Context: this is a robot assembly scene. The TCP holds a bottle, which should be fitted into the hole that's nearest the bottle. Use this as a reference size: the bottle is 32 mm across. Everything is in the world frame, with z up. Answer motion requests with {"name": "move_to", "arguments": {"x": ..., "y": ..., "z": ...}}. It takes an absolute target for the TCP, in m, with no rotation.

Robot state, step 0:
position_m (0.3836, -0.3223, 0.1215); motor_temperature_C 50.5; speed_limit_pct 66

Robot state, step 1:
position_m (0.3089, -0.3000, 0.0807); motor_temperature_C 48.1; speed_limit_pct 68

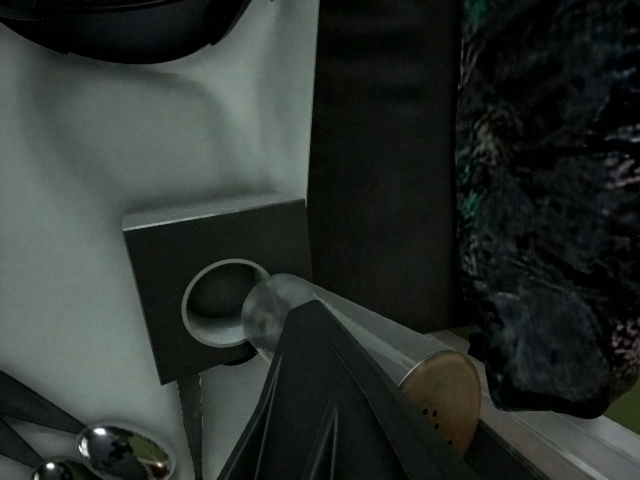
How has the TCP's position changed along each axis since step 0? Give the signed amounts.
(-0.0747, 0.0223, -0.0408)
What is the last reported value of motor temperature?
48.1 C
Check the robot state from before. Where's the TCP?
(0.3089, -0.3000, 0.0807)
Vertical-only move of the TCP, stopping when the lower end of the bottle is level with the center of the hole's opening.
{"name": "move_to", "arguments": {"x": 0.3089, "y": -0.3000, "z": 0.0781}}
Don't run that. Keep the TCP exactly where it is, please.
{"name": "move_to", "arguments": {"x": 0.3089, "y": -0.3000, "z": 0.0807}}
